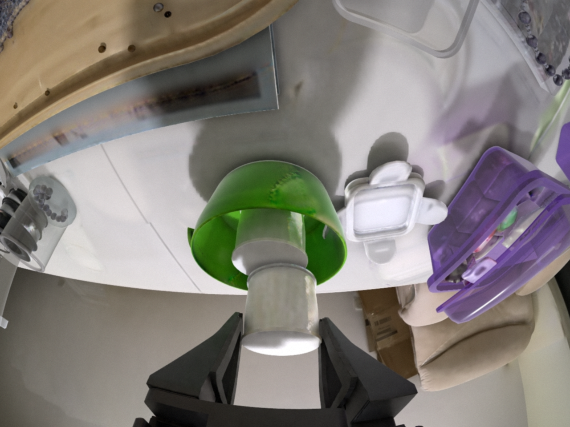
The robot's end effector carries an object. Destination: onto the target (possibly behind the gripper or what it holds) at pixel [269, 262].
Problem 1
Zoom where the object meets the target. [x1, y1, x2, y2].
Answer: [150, 210, 350, 410]
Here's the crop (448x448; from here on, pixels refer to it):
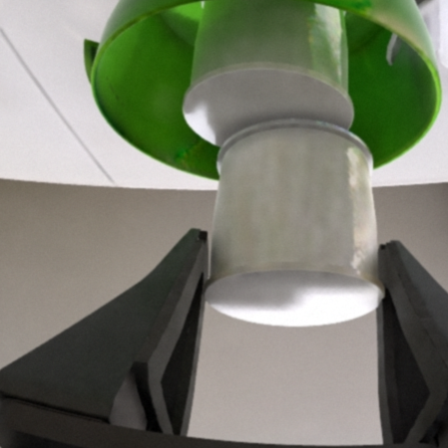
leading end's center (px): [295, 165]
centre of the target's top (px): [267, 118]
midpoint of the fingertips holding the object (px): [294, 251]
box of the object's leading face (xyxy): [217, 117, 372, 202]
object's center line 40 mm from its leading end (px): [293, 283]
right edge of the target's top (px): [354, 121]
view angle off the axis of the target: 58.9°
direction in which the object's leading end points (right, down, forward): [0.00, -0.65, 0.76]
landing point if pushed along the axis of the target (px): [295, 154]

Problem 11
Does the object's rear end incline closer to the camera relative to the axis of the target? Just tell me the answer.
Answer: yes

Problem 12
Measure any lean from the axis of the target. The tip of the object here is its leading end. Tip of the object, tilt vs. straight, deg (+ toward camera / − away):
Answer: -6.9°

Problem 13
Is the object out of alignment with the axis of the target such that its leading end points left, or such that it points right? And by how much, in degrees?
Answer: left, 0.2°

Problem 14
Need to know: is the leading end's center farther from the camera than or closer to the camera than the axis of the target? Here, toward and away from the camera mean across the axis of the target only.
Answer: farther

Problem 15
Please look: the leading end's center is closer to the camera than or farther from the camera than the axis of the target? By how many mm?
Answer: farther, 21.4 mm
